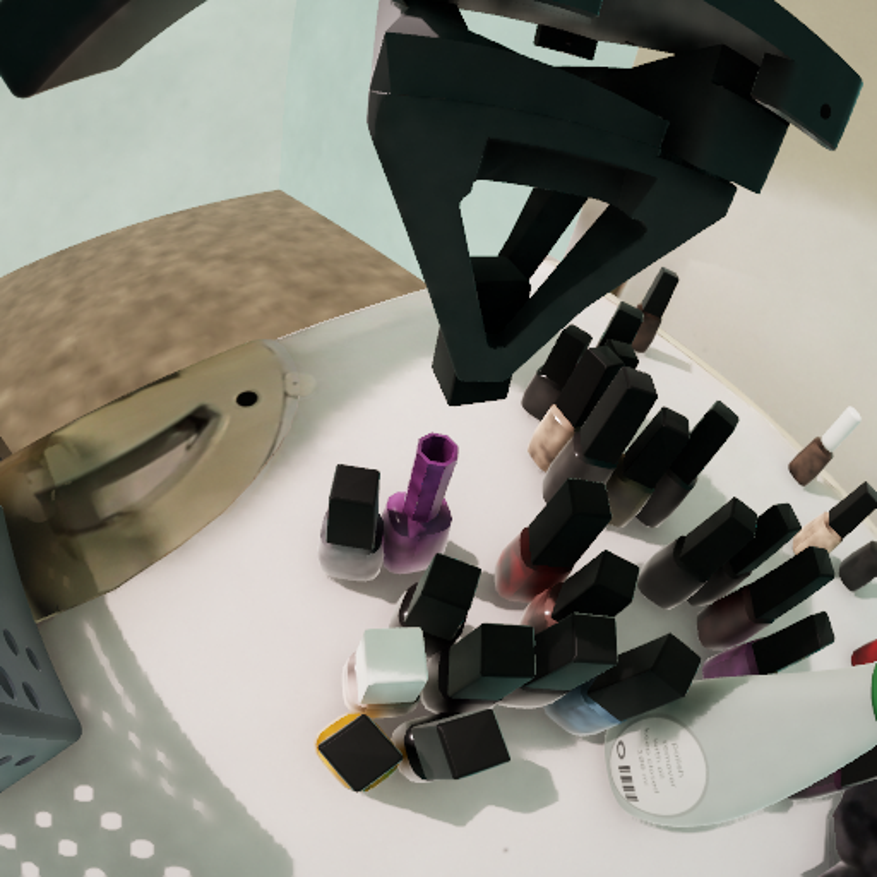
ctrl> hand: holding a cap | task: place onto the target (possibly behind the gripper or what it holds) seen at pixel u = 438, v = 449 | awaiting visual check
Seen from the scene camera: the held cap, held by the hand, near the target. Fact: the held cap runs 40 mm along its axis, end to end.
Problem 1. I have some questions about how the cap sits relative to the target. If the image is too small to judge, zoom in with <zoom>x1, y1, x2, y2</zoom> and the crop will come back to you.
<zoom>310, 210, 640, 540</zoom>
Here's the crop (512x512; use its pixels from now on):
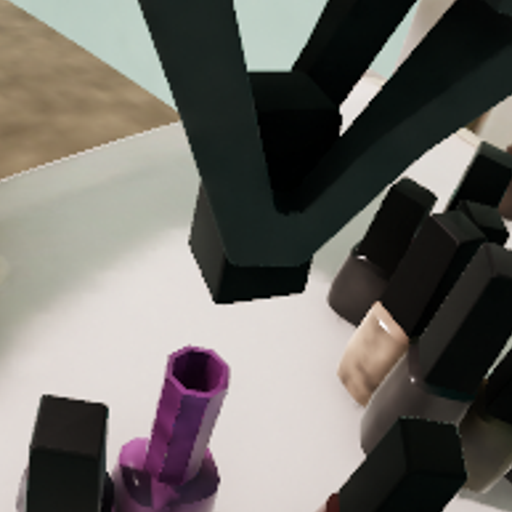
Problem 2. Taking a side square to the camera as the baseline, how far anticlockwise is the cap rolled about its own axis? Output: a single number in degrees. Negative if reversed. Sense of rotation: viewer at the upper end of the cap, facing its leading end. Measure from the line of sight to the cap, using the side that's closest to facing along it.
28
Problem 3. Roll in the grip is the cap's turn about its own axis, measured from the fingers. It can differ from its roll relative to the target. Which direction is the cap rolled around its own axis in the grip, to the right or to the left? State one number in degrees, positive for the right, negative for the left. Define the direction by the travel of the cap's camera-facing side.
10
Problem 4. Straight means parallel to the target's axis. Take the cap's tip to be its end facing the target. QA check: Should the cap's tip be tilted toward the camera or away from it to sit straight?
The tip should be tilted 2° toward the camera.
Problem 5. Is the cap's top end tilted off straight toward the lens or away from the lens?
Toward the lens, 2 degrees.
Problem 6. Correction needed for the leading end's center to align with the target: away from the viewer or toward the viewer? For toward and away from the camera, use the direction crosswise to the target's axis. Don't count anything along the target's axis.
Toward
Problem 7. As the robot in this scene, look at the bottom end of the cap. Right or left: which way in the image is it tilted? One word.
right
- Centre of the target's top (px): [198, 371]
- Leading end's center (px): [245, 265]
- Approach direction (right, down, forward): [-0.19, 0.65, 0.73]
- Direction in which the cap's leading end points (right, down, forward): [-0.11, 0.64, 0.76]
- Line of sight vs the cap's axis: 49°
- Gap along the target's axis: 24.8 mm
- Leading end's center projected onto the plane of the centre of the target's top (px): [219, 346]
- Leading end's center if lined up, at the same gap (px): [222, 289]
